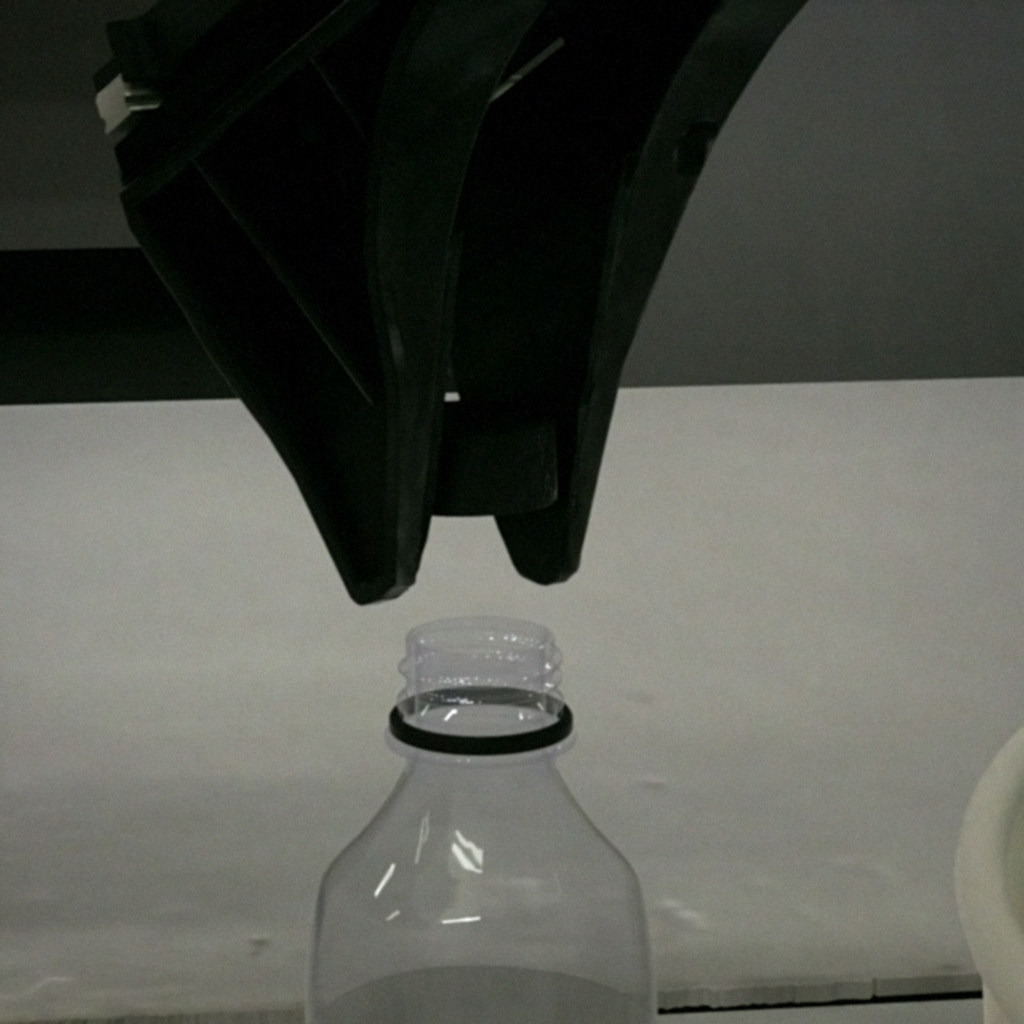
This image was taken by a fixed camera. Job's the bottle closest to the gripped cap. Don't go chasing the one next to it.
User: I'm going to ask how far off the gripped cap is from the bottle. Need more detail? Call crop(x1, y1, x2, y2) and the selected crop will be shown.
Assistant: crop(280, 330, 720, 770)
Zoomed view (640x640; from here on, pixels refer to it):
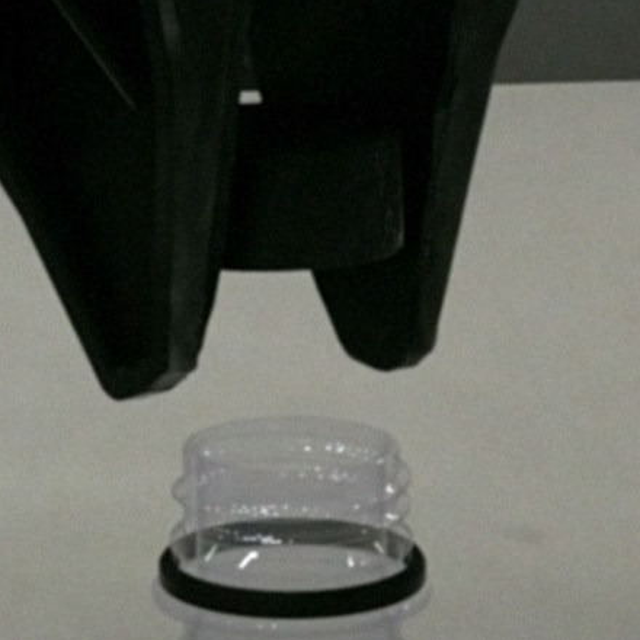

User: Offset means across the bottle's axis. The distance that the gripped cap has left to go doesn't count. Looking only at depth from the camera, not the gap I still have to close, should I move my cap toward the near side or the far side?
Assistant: Toward the near side.

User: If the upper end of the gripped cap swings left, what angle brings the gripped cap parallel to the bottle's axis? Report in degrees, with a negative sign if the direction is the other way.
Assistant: -1

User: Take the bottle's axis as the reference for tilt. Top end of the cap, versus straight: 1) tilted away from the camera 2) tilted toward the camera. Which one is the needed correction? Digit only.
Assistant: 2

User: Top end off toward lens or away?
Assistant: away
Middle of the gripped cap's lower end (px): [271, 245]
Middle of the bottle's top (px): [291, 444]
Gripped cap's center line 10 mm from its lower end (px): [270, 158]
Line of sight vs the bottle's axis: 74°
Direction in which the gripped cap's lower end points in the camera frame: [0.01, 0.98, 0.21]
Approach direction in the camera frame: [0.00, 0.97, 0.24]
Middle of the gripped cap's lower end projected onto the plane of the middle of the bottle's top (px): [272, 436]
